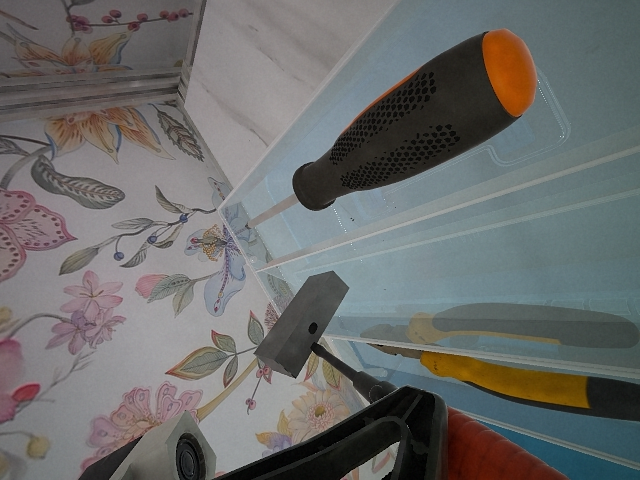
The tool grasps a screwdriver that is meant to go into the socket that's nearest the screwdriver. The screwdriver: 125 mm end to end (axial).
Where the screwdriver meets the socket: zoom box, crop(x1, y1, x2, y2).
crop(270, 300, 370, 400)
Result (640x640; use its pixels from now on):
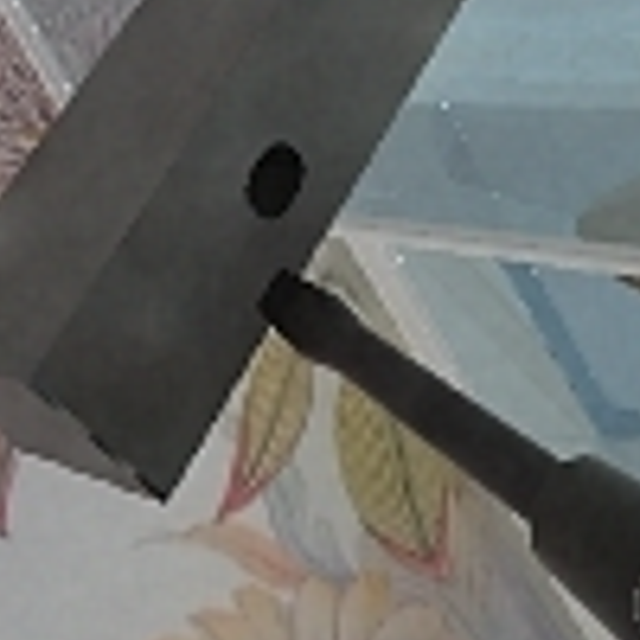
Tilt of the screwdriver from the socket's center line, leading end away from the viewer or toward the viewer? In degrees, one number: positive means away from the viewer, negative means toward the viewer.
6
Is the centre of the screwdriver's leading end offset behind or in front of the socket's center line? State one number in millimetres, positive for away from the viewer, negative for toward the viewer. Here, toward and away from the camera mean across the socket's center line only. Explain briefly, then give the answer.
Leading end at (269, 288), socket at (275, 180)
Gap along the axis ≈ 2.1 mm
Pushed straight in, it lands at (257, 287)
Its miss has a component of 7.3 px toward the viewer
Scale that way ≈ 9.26 px/mm
Offset = 7.3 / 9.26 = 0.8 mm
Final answer: -0.8
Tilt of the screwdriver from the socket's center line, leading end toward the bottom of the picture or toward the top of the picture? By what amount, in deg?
Up, 12°
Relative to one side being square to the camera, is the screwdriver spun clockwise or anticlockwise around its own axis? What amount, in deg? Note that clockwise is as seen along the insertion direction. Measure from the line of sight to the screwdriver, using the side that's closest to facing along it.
Hard to tell from this view: somewhere between 20° clockwise and 9° anticlockwise. A closer look or another angle would help.
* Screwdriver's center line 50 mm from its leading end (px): (586, 522)
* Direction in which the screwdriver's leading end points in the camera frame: [-0.43, 0.06, 0.90]
